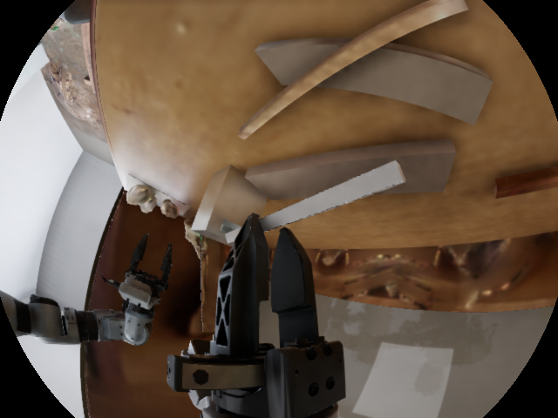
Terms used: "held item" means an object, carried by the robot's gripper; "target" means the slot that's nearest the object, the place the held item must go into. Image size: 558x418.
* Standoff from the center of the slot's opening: 1.8 mm
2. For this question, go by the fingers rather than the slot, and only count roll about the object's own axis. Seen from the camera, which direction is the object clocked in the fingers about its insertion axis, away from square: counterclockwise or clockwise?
counterclockwise
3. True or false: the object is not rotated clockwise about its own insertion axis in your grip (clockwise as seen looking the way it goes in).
True
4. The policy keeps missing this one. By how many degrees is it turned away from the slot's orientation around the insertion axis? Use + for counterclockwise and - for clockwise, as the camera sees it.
33°
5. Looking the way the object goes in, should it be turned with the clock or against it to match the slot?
With it
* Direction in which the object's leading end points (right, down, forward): [-0.63, 0.28, 0.72]
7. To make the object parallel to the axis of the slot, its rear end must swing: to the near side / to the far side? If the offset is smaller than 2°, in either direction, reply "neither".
Far side
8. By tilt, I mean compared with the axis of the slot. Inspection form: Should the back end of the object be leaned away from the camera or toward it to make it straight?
The back end should be leaned 3° away from the camera.
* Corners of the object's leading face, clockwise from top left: [224, 234], [245, 228], [247, 237], [227, 243]
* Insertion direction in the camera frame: [-0.68, 0.08, 0.73]
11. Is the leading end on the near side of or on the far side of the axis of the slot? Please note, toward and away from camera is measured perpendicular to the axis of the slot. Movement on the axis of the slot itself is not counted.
Far side
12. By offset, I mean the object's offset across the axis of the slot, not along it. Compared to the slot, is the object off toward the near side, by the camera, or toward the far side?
Toward the far side, 2.0 mm.
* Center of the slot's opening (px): [233, 229]
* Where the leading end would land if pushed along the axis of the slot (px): [235, 235]
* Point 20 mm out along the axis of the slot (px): [247, 229]
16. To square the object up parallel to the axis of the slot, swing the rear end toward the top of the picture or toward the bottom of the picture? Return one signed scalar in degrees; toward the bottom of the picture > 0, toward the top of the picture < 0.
11
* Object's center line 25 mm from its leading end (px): [253, 229]
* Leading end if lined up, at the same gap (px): [234, 229]
